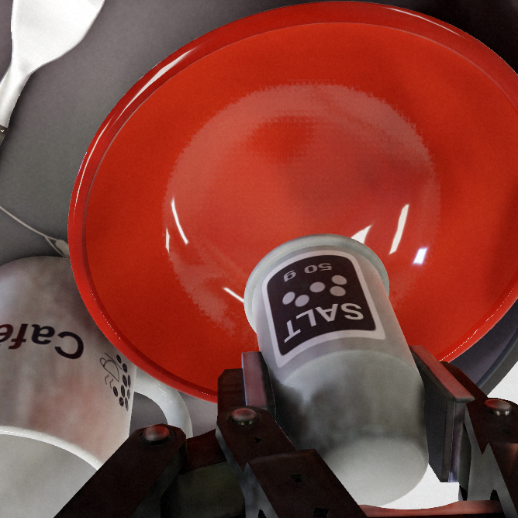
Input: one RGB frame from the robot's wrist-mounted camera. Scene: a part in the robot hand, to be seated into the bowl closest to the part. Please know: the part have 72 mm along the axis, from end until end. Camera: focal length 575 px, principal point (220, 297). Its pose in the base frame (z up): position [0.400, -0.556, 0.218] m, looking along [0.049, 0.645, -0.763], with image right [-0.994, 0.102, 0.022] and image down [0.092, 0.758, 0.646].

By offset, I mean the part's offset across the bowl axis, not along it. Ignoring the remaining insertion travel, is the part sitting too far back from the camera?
Yes.

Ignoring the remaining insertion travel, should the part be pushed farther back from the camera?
No.
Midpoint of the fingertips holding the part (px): (328, 377)
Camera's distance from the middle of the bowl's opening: 19.9 cm

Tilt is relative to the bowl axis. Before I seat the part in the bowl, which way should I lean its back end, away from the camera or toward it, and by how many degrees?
Away from the camera, by 5 degrees.

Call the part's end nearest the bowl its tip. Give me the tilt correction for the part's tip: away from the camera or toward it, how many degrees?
Toward the camera, 5°
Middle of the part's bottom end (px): (314, 293)

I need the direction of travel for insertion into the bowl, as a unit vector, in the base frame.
[0.00, 0.00, -1.00]
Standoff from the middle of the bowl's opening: 15 mm
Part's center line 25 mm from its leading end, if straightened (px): (327, 349)
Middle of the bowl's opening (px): (306, 262)

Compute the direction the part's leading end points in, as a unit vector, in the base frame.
[0.01, 0.09, -1.00]
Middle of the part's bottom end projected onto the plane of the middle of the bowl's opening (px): (308, 265)

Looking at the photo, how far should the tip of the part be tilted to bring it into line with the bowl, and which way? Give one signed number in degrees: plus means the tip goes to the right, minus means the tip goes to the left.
2°
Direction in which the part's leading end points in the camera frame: [-0.03, -0.58, 0.82]
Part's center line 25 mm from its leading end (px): (329, 343)

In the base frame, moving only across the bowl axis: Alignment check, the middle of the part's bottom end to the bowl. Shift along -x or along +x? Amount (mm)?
1 mm +x
